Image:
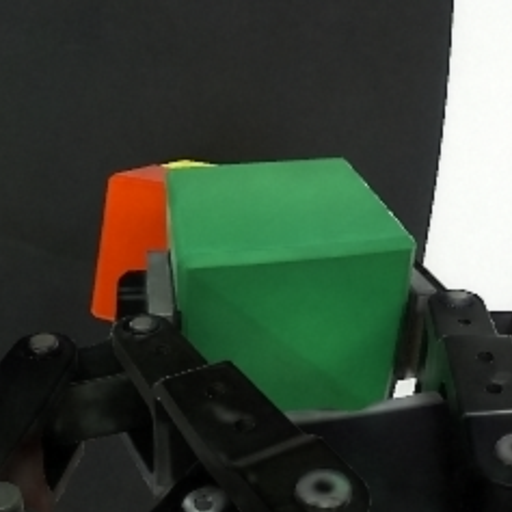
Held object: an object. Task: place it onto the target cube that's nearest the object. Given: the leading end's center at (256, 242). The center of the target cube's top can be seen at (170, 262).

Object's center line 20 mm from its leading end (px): (270, 280)
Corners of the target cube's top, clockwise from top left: (109, 175), (257, 200), (231, 348), (90, 315)
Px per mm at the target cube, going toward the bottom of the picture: 3.1
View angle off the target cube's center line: 19.1°
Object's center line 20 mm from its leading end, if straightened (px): (246, 257)
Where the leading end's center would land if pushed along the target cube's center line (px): (263, 232)
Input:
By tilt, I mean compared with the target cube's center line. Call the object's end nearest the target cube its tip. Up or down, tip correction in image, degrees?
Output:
Down 18.0°
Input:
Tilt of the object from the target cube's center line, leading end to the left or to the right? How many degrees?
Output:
17.6° left
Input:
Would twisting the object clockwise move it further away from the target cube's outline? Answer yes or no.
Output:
No
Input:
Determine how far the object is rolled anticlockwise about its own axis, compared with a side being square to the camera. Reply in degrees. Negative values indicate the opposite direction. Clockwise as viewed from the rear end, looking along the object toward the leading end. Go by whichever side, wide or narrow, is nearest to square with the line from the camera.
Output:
-20.1
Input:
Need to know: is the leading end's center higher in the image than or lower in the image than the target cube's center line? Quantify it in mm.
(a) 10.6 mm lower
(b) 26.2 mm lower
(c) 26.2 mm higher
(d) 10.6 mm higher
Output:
d
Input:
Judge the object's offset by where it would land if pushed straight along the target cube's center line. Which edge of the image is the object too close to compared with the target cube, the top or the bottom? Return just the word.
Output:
top
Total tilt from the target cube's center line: 25.7°
